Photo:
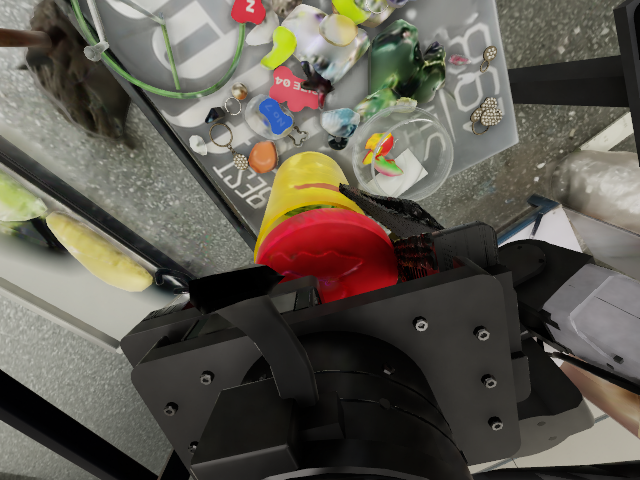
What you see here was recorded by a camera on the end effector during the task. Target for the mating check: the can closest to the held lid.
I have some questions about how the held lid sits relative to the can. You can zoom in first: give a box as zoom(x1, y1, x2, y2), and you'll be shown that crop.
zoom(200, 110, 460, 370)
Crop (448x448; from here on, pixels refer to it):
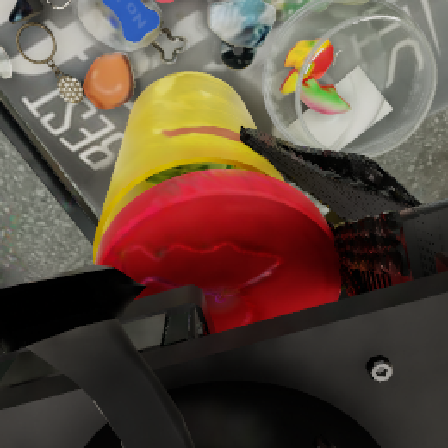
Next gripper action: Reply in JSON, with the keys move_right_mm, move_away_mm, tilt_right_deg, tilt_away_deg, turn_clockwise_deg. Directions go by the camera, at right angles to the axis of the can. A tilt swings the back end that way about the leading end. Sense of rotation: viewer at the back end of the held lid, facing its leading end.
{"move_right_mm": -4.3, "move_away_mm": -1.5, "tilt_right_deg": 0, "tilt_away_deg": -8, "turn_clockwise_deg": 0}
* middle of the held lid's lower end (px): (216, 274)
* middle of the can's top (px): (202, 260)
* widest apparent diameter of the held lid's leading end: 239 px
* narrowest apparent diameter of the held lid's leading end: 181 px
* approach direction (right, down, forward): [-0.08, -0.46, 0.88]
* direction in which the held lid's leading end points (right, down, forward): [-0.09, -0.57, 0.81]
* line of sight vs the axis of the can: 32°
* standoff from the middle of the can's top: 9 mm
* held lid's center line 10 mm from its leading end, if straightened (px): (219, 289)
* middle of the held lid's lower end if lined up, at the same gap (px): (204, 272)
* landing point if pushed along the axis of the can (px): (214, 261)
